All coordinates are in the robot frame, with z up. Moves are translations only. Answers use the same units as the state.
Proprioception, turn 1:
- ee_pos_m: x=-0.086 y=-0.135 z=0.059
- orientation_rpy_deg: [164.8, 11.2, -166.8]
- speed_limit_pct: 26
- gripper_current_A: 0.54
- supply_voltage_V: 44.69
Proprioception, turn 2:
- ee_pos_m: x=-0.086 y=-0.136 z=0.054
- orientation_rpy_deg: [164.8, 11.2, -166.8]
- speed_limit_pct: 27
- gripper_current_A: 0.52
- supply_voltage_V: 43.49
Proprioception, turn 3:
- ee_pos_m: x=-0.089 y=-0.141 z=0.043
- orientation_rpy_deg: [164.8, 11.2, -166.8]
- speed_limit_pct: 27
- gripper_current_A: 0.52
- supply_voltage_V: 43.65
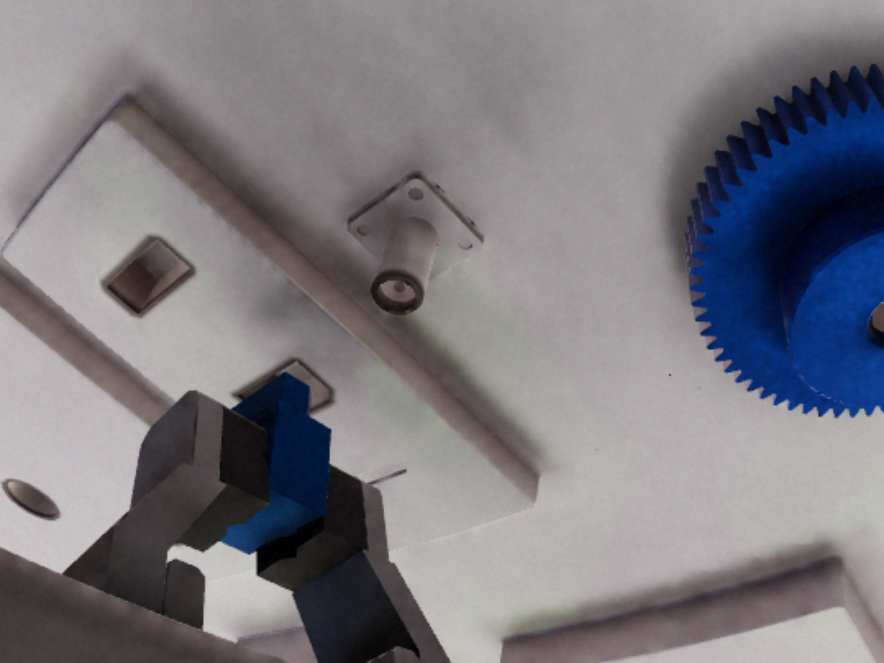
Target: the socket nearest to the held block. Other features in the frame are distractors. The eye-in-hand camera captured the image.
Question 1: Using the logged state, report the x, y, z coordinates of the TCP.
x=-0.089 y=-0.141 z=0.043
